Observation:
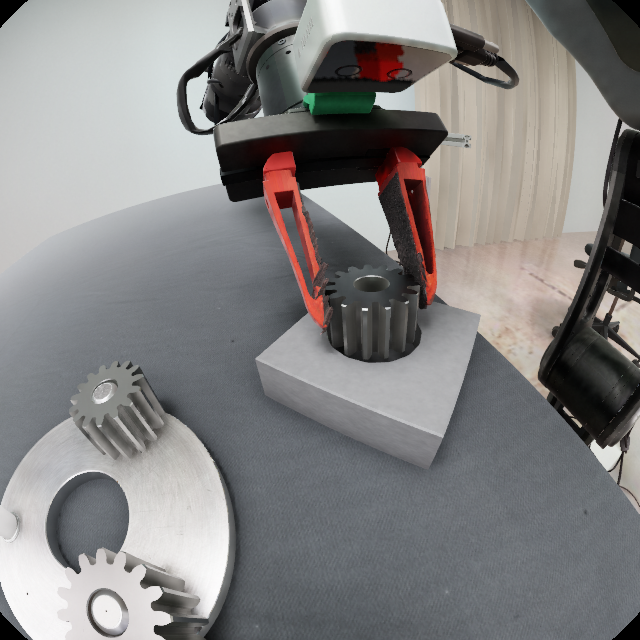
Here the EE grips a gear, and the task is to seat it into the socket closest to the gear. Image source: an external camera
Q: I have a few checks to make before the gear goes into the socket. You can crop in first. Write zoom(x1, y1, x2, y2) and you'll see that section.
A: zoom(270, 210, 480, 420)
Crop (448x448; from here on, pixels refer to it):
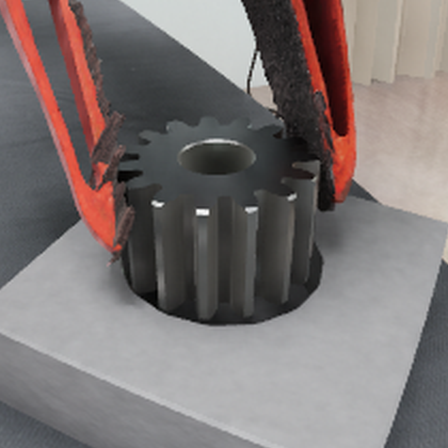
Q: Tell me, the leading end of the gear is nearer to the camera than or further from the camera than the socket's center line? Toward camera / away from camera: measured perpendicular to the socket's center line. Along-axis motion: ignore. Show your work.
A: Bottom at (217, 257), socket at (222, 256)
Gap along the axis ≈ 1.9 mm
Pushed straight in, it lands at (216, 264)
Its miss has a component of 8.7 px nearer to the camera
Scale that way ≈ 2.66 px/mm
Offset = 8.7 / 2.66 = 3.3 mm
Final answer: nearer
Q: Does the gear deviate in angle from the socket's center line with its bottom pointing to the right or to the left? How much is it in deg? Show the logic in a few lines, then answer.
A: Bottom at (217, 257)
20 mm back along its center line: (216, 179)
If it were straight, that would be at (220, 180)
The difference has a component of 3.4 px to the left
At about 4.82 px/mm, that's 3.4 / 4.82 = 0.7 mm
Its upper end leans asin(0.7 / 20) = 2° that way, so its bottom points to the right
Final answer: 2 deg right
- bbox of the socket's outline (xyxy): [121, 201, 322, 325]
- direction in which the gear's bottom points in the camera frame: [0.10, 0.83, 0.55]
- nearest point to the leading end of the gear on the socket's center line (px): (222, 249)
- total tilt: 2 deg
